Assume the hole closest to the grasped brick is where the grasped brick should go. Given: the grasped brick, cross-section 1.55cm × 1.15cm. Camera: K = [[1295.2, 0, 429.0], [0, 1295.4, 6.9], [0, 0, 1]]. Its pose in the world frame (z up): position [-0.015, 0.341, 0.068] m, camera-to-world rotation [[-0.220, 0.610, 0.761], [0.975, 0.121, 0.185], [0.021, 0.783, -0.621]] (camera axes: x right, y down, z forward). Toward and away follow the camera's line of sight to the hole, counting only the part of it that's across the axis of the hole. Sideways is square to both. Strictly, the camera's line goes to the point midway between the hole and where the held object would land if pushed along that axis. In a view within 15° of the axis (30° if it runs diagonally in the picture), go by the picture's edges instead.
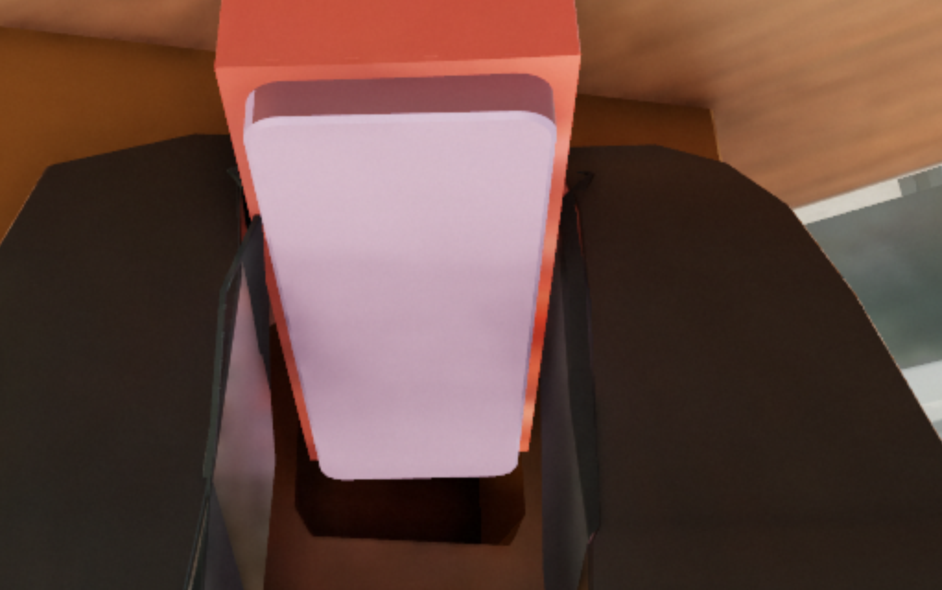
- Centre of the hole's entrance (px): (411, 450)
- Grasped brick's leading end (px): (418, 404)
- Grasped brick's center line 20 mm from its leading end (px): (412, 280)
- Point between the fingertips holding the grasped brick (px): (410, 154)
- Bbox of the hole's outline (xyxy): [292, 358, 527, 546]
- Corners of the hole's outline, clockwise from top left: (300, 358), (516, 374), (527, 546), (292, 535)
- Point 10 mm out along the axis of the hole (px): (442, 398)
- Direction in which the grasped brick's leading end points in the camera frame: [0.01, 0.62, 0.79]
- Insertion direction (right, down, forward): [-0.22, 0.61, 0.76]
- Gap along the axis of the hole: 3 mm
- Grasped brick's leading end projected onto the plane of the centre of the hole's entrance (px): (409, 420)
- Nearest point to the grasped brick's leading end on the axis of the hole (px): (420, 434)
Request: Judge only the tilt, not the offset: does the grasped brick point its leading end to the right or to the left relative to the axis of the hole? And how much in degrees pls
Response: 11° right
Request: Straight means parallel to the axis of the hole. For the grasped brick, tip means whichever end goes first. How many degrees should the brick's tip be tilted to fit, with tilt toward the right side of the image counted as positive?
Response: -11°
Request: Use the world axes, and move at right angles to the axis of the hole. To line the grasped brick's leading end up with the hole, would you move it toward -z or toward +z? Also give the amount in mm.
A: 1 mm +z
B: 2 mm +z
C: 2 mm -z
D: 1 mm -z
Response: B
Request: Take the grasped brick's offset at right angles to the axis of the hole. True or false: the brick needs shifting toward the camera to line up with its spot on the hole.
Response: True
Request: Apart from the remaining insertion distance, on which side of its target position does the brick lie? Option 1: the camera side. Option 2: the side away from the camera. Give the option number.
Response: 2
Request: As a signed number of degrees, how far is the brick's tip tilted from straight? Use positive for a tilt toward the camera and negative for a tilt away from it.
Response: -7°
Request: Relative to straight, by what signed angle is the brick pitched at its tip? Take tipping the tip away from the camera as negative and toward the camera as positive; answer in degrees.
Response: -7°
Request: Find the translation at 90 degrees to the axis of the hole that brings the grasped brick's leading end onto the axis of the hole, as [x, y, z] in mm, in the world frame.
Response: [0.0, 0.1, 2.2]
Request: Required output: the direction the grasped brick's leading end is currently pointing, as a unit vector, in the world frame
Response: [0.97, 0.23, -0.01]
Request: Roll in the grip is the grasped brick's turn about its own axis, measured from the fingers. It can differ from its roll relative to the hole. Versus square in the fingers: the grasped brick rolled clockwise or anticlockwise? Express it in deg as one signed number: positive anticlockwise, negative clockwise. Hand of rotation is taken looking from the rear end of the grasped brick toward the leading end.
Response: 1
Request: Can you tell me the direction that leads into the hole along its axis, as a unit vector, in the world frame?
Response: [1.00, 0.00, 0.00]
